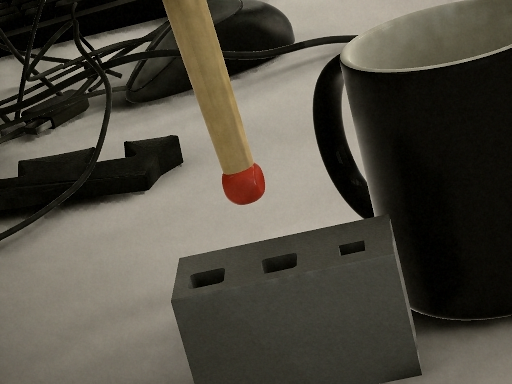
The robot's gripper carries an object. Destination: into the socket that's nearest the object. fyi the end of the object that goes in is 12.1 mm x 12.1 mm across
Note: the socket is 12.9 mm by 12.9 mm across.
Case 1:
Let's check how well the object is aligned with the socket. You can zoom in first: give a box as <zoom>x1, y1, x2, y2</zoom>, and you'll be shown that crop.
<zoom>140, 20, 430, 310</zoom>
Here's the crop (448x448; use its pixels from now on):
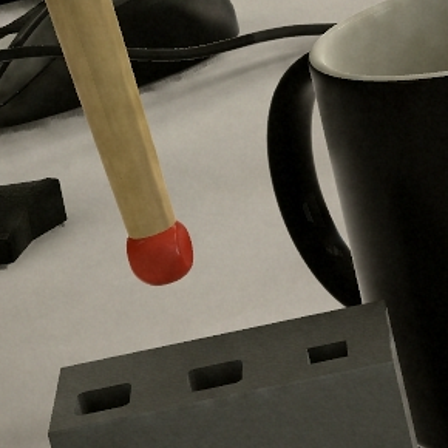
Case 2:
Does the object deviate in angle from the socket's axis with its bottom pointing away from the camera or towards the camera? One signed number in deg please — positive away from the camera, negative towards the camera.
-1
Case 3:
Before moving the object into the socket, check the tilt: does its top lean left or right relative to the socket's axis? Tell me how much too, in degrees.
Left, 3 degrees
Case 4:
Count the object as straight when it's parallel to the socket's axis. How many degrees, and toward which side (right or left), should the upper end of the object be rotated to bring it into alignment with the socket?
3° to the right
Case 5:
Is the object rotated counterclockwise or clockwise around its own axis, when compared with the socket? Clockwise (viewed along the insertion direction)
Clockwise
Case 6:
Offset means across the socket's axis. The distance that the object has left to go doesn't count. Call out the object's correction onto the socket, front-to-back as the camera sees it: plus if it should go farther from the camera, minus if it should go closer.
+6.4 mm
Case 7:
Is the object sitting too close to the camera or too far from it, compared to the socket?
Too close
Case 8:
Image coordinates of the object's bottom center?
(168, 278)
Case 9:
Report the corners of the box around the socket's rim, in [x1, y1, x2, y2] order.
[185, 358, 242, 393]
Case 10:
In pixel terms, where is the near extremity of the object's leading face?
(170, 287)
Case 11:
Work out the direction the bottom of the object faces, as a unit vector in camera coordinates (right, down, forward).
[0.29, 0.90, 0.33]
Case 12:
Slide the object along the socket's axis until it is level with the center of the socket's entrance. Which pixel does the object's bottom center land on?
(198, 391)
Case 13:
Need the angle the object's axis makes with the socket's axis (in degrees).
3 degrees
